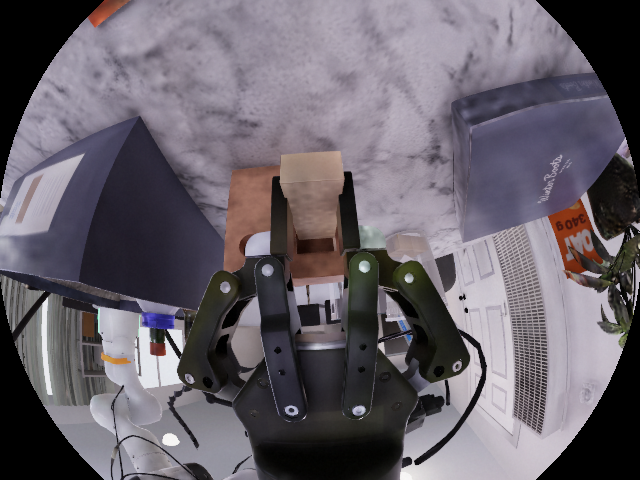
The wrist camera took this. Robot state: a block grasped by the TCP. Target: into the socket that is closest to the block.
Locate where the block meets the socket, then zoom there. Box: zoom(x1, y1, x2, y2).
zoom(190, 100, 380, 290)
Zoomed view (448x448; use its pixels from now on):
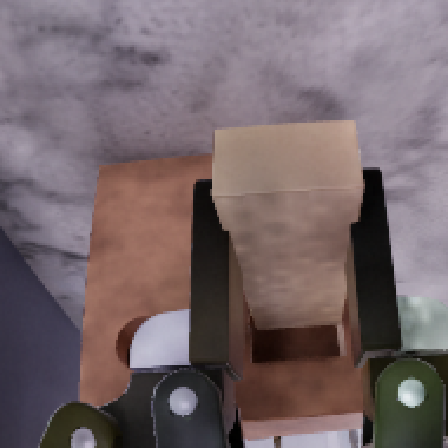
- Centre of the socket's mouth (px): (296,331)
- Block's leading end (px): (297,304)
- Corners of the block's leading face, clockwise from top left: (254,284), (337,279), (341,324), (256,330)
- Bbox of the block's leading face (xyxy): [254, 279, 341, 330]
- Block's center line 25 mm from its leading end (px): (294,271)
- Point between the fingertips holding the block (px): (290,194)
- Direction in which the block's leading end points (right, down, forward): [0.01, 0.29, 0.96]
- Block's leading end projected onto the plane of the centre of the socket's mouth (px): (297,309)
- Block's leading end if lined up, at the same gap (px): (297,327)
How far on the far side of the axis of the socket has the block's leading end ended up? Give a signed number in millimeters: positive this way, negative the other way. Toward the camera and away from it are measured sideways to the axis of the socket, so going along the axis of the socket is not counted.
7.4
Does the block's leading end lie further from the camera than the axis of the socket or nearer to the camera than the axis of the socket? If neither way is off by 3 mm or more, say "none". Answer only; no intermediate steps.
Further
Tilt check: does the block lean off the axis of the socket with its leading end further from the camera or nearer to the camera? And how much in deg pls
4.9 degrees further
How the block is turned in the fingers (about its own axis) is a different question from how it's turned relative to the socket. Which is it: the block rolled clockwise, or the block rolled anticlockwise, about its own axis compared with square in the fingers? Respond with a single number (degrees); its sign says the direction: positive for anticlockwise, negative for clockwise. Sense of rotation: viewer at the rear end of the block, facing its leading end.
0.8
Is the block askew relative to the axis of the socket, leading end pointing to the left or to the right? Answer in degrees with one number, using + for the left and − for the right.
-3.1
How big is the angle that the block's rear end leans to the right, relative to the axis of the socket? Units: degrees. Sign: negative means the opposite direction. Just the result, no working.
-3.1
